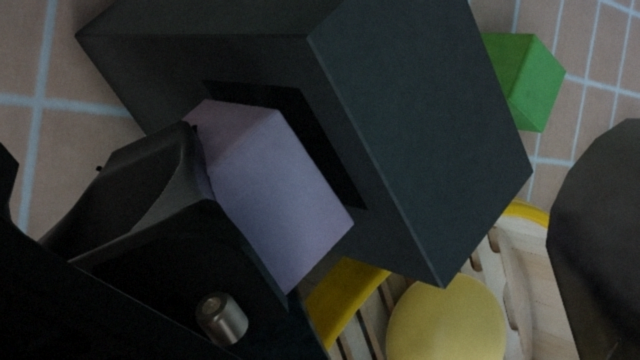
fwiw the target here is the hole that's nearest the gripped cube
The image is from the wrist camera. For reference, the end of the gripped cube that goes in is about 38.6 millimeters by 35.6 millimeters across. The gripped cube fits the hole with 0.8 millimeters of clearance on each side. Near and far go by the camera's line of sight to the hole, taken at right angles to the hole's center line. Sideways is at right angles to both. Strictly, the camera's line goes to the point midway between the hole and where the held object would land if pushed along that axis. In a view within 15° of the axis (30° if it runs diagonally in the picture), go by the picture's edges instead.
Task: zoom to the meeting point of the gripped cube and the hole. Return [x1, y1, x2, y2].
[150, 30, 410, 290]
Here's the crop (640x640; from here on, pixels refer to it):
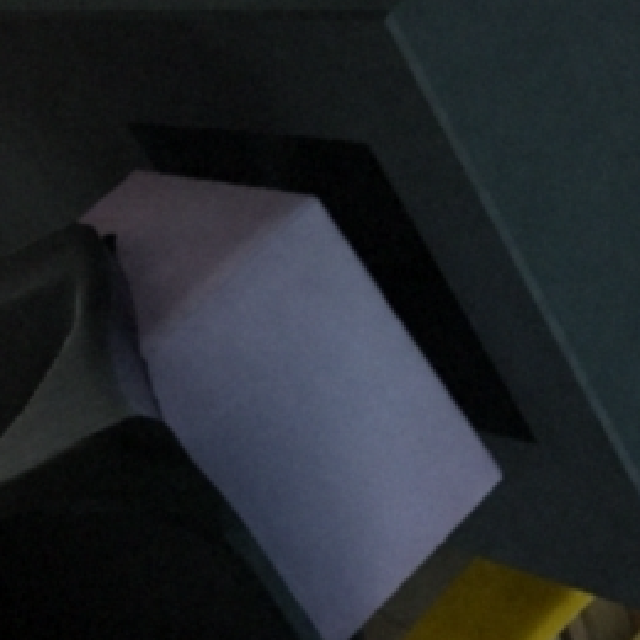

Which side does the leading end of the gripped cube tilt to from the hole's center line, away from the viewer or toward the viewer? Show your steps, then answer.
If it were straight, the gripped cube would be seen about 67° from end-on
It's seen about 71° from end-on
Its back end leans 71 - 67 = 4° away from the viewer, so its leading end points toward the viewer
Answer: toward

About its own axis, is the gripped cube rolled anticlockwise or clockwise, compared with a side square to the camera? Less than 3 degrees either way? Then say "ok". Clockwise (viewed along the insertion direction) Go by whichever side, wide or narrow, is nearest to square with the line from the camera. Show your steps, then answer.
Across its leading end, its midline runs from (220, 175) to (403, 438)
Square to the camera, that would run from (193, 185) to (437, 438)
So it's rolled about 26° clockwise
Answer: clockwise

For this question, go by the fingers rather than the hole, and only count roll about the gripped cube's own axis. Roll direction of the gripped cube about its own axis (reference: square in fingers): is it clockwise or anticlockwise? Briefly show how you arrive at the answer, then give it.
Across its leading end, its midline runs from (220, 175) to (403, 438)
Square in the fingers, that would run from (234, 178) to (389, 433)
So it's rolled about 8° anticlockwise
Answer: anticlockwise

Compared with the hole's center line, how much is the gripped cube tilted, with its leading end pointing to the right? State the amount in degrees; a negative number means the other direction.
1

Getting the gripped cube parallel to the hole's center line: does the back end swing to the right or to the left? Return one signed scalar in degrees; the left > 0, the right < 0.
-1

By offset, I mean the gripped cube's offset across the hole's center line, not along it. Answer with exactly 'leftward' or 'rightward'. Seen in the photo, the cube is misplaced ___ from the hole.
rightward

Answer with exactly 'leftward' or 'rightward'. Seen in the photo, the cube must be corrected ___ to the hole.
leftward

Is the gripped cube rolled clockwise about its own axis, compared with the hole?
no

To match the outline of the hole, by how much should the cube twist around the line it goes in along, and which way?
Clockwise, 5°.

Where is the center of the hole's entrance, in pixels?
(324, 278)

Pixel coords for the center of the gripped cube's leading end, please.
(316, 312)

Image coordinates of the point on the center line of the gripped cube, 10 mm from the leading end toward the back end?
(247, 378)

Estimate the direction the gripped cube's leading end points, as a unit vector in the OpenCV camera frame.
[0.66, -0.67, 0.35]

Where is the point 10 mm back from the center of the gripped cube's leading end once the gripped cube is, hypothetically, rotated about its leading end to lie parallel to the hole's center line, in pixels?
(251, 379)

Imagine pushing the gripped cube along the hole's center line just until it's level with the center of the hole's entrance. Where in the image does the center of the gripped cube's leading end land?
(330, 298)

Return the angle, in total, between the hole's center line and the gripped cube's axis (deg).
4
